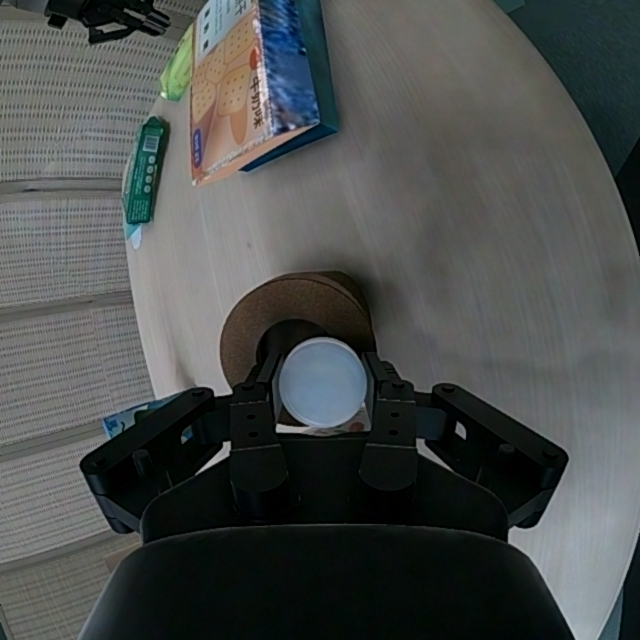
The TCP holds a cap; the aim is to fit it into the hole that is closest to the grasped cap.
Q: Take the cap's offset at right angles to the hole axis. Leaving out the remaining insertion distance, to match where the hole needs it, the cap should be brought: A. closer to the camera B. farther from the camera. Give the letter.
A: A
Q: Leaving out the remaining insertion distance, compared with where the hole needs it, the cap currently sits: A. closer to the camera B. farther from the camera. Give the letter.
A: B
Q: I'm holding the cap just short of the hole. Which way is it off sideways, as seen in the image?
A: Right.
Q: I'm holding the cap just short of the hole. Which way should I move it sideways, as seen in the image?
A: Left.
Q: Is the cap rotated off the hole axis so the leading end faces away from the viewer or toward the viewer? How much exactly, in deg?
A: 12° away
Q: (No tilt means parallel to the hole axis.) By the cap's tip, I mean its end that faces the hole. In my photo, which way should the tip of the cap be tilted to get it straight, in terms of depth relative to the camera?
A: Toward the camera
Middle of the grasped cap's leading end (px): [322, 377]
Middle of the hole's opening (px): [296, 359]
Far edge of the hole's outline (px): [292, 395]
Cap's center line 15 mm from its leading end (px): [323, 384]
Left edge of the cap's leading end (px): [282, 371]
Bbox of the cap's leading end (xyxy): [281, 337, 363, 416]
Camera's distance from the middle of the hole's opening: 16.4 cm
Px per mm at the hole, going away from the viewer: 1.8
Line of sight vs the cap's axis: 12°
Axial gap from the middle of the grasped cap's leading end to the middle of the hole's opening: 9 mm
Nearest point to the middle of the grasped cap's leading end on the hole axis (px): [294, 365]
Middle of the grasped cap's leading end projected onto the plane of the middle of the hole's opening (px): [322, 371]
